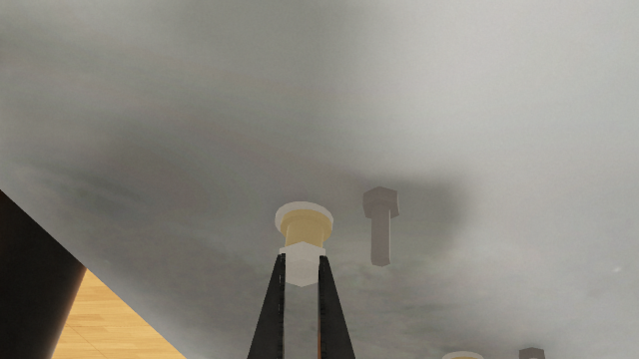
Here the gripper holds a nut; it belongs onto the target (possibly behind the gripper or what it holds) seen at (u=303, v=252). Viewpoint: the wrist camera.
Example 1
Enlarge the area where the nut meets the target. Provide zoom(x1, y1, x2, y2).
zoom(250, 190, 350, 290)
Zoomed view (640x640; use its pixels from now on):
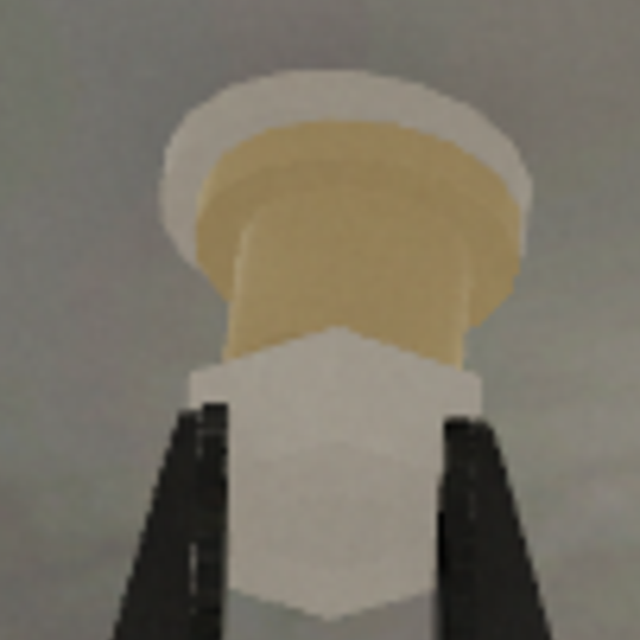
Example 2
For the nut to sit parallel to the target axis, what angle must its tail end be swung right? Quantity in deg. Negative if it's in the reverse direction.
-5
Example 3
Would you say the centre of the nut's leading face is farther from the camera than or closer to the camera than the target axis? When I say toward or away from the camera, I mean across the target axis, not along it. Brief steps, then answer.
Leading end at [334, 421], target at [339, 397]
Gap along the axis ≈ 4.4 mm
Pushed straight on, it lands at [344, 327]
Its miss has a component of 70.4 px closer to the camera
Scale that way ≈ 13.41 px/mm
Offset = 70.4 / 13.41 = 5.2 mm
=> closer
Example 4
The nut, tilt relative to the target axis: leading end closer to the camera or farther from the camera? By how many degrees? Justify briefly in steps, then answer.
If it were straight, the nut would be seen about 58° from end-on
It's seen about 57° from end-on
Its tail end leans 58 - 57 = 1° closer to the camera, so its leading end points farther from the camera
=> 1 deg farther
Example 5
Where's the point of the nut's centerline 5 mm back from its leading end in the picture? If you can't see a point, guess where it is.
[333, 532]
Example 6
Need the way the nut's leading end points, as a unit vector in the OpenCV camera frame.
[-0.01, -0.76, 0.65]
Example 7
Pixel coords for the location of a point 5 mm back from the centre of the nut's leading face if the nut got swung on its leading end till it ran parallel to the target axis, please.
[321, 533]
